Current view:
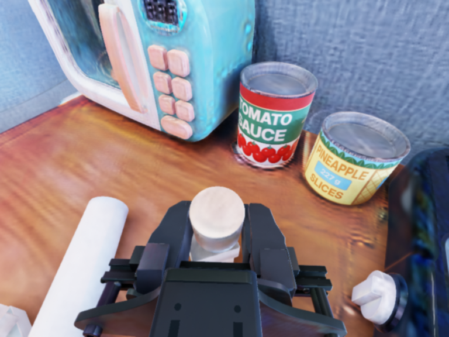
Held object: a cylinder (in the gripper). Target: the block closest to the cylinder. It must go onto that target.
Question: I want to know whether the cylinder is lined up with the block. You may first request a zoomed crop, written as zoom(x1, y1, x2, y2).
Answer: zoom(150, 180, 260, 290)
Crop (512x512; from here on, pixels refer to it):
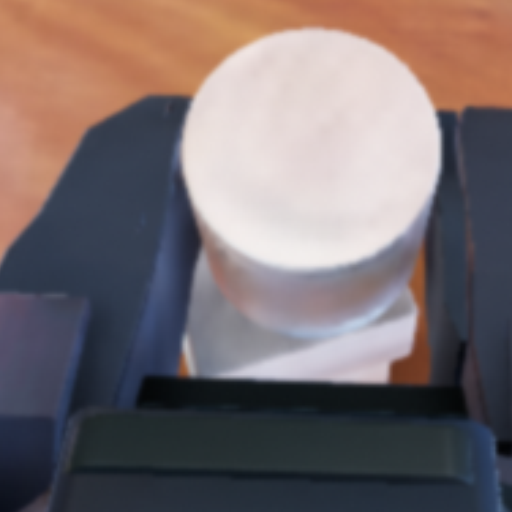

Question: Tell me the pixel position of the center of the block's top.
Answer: [282, 250]

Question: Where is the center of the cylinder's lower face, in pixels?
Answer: [313, 227]

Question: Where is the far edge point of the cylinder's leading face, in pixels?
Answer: [309, 127]

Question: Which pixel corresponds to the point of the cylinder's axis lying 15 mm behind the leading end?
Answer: [312, 187]

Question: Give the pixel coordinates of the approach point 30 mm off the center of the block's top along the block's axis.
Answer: [276, 135]

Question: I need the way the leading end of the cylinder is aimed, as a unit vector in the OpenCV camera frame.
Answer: [-0.02, 0.56, 0.83]

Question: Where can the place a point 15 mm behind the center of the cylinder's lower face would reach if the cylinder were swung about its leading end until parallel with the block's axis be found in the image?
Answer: [313, 170]

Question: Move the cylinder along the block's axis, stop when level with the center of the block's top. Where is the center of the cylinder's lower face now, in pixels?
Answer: [313, 252]

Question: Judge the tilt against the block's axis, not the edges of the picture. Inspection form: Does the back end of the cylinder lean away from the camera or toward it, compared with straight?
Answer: The back end leans 9° toward the camera.

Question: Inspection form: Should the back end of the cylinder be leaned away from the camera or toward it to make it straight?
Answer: The back end should be leaned 9° away from the camera.
